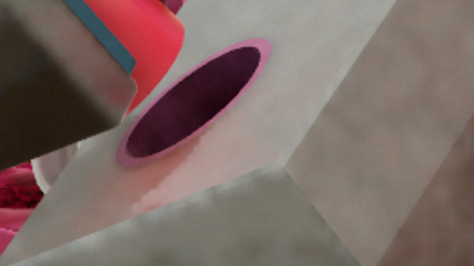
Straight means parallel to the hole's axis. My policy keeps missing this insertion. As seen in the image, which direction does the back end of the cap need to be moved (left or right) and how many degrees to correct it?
Right, 8 degrees
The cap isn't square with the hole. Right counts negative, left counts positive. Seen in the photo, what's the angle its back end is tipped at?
8°
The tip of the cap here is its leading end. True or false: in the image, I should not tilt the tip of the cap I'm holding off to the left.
False
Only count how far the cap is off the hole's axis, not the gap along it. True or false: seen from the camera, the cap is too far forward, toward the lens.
True
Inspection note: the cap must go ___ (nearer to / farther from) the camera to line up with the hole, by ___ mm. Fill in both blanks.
Farther from, 6.3 mm
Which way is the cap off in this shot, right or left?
It's off to the left.
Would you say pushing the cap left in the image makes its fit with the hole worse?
Yes
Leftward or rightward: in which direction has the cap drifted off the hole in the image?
Leftward
